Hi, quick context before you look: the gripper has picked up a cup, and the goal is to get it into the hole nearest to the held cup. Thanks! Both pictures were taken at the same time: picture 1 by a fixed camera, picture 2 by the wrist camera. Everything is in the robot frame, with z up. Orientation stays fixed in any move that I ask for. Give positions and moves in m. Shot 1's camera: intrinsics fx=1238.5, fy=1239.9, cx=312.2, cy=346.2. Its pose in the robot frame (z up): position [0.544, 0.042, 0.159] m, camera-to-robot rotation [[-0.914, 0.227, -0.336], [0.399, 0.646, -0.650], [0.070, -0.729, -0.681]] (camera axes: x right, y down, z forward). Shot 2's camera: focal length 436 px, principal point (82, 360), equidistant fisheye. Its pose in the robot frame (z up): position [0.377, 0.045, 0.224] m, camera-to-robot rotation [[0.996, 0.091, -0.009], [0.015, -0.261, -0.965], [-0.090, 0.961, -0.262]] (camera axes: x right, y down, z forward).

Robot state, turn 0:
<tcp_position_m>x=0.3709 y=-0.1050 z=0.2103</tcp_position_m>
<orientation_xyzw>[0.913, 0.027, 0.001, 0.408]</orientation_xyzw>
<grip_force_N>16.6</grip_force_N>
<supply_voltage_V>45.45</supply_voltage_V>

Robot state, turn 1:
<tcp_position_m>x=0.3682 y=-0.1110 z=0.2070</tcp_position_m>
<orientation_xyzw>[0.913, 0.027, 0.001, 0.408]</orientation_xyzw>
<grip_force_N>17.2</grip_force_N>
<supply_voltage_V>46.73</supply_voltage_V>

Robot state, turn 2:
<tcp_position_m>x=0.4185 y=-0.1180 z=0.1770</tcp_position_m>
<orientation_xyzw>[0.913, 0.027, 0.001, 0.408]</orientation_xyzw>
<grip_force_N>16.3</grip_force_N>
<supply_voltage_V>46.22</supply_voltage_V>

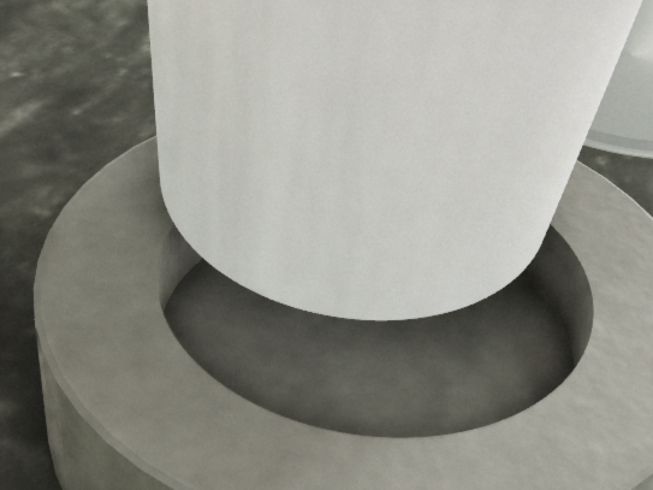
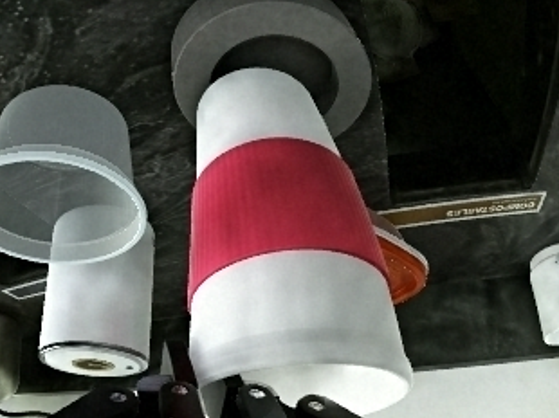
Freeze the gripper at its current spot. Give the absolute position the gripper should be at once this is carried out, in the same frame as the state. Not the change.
x=0.4185 y=-0.1180 z=0.1770
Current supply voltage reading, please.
46.22 V
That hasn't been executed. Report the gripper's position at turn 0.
x=0.3709 y=-0.1050 z=0.2103
